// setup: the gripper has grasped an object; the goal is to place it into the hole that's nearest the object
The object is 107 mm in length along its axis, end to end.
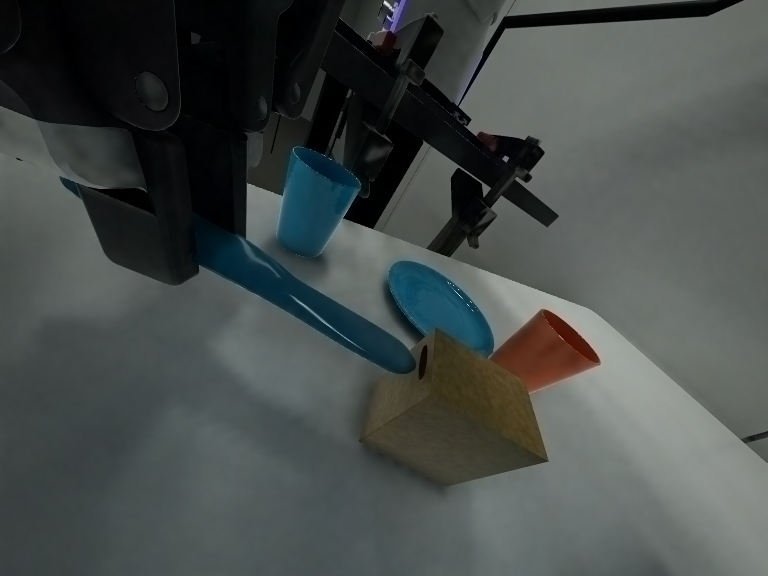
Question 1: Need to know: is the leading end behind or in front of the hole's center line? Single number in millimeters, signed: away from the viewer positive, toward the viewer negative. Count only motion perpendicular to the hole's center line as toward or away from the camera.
-1.1
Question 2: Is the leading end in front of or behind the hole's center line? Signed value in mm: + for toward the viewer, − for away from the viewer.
1.1
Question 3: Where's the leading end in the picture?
(414, 366)
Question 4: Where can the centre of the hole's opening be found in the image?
(423, 361)
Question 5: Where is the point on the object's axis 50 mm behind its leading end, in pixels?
(274, 284)
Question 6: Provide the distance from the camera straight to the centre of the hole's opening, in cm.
8.2 cm
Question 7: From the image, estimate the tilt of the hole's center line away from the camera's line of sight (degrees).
66 degrees
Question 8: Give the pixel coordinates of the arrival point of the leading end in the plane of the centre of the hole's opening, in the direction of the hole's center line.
(420, 369)
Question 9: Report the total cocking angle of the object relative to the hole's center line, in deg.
0 degrees
